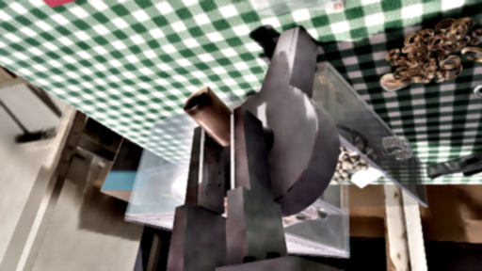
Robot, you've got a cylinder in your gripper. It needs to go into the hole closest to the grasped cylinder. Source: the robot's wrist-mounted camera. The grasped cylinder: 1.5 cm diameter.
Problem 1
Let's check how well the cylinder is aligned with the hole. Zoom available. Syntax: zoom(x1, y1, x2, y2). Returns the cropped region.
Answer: zoom(160, 80, 300, 220)
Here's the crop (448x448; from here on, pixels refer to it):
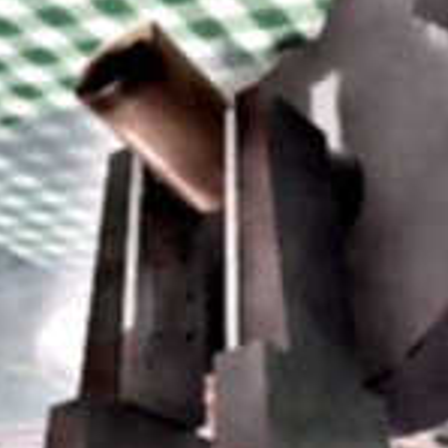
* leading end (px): (230, 175)
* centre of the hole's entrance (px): (316, 200)
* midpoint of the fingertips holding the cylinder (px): (216, 148)
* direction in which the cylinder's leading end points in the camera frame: [0.60, 0.62, 0.51]
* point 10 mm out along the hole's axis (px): (272, 175)
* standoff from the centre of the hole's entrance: 12 mm
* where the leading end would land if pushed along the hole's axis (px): (283, 204)
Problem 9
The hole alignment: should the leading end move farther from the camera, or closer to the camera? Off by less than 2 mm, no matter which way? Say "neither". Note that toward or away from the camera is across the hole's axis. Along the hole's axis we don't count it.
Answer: closer
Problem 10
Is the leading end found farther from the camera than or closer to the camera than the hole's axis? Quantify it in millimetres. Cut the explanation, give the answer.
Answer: 6 mm farther
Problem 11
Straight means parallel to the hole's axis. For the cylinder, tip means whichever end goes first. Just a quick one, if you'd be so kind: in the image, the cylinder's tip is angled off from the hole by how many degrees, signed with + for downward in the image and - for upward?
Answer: +14.1°
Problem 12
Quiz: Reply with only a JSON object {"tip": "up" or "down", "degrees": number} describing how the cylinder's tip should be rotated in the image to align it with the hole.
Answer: {"tip": "up", "degrees": 14.1}
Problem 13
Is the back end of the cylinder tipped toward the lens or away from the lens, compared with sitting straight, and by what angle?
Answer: Away from the lens, 7.5°
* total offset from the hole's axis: 7 mm
